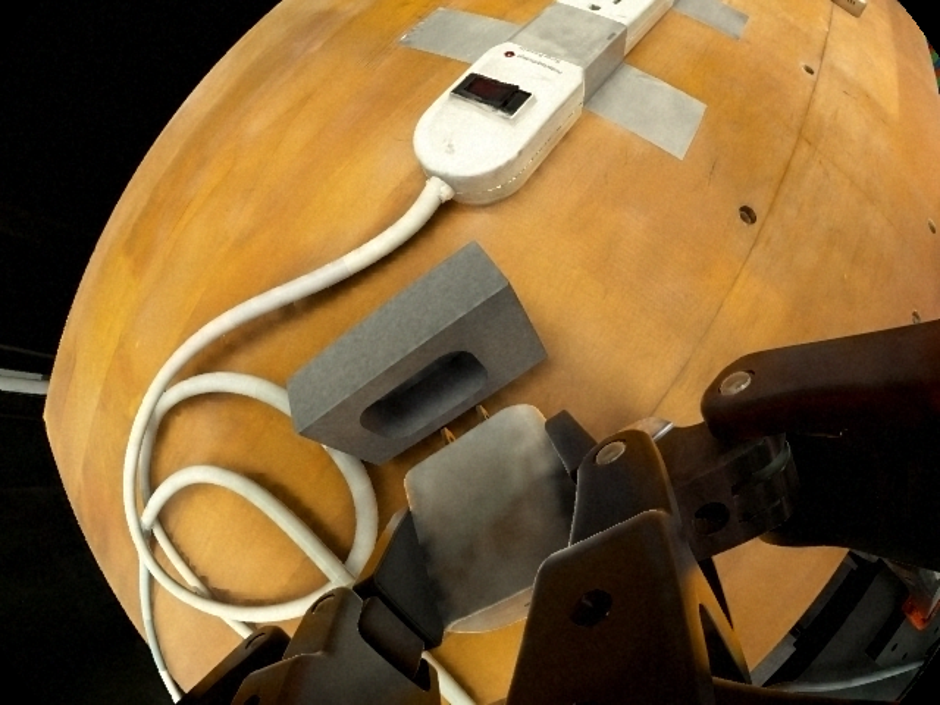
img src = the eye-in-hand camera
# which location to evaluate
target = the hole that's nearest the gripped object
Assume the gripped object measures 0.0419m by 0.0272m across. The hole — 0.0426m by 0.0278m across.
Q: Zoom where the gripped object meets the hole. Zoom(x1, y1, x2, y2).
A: zoom(280, 220, 710, 650)
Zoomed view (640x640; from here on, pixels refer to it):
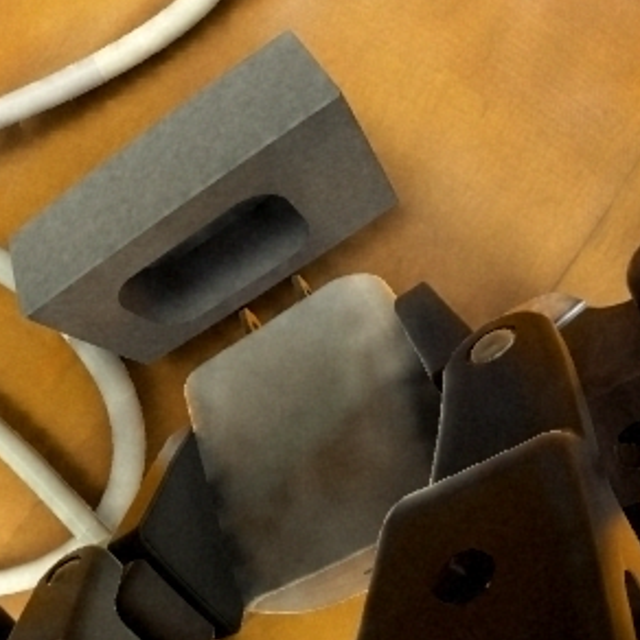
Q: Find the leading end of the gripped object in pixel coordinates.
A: [273, 297]
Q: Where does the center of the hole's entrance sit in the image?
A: [215, 266]
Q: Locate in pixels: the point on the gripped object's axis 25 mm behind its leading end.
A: [314, 394]
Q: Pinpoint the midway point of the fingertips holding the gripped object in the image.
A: [324, 402]
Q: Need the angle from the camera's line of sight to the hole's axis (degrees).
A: 58
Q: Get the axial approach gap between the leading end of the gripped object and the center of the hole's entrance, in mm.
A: 12.9
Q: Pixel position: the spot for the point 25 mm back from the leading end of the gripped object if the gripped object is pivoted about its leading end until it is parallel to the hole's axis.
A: [327, 403]
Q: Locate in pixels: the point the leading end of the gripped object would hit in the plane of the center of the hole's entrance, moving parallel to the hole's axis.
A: [249, 249]
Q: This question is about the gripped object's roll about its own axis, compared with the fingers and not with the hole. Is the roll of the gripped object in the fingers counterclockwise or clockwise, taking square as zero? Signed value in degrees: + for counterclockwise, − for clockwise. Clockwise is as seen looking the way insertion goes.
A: 0
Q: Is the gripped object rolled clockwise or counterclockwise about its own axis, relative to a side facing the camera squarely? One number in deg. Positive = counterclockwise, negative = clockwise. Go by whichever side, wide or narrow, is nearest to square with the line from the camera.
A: 16
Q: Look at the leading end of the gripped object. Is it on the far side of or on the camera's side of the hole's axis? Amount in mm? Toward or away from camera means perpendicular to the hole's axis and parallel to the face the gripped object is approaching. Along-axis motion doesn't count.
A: 0.6 mm to the camera's side
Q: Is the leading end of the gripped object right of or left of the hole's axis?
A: Right
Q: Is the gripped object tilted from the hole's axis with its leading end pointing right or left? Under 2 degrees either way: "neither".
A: Right
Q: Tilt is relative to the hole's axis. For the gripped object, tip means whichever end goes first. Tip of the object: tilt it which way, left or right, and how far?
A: 3° to the left
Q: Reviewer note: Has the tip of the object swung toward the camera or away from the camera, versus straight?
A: The tip has swung 14° away from the camera.
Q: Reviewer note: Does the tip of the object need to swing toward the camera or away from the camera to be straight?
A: The tip needs to swing 14° toward the camera.
